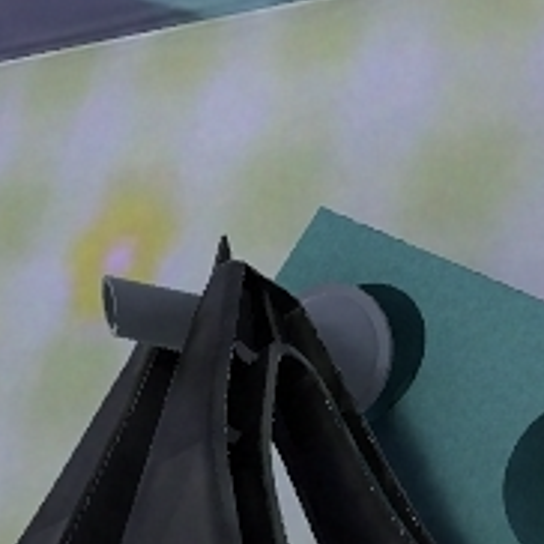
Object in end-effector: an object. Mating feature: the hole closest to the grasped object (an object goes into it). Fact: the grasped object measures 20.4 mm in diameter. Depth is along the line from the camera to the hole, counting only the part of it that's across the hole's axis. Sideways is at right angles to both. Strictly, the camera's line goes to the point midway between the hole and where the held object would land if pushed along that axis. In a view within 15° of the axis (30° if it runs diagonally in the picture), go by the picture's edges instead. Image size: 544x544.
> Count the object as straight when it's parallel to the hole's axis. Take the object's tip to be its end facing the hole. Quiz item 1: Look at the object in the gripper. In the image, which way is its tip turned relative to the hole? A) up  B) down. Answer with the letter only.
A
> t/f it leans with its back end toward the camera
true
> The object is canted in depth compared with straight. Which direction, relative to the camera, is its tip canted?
Away from the camera
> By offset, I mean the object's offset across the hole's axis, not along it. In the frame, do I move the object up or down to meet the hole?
up
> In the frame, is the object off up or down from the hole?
down
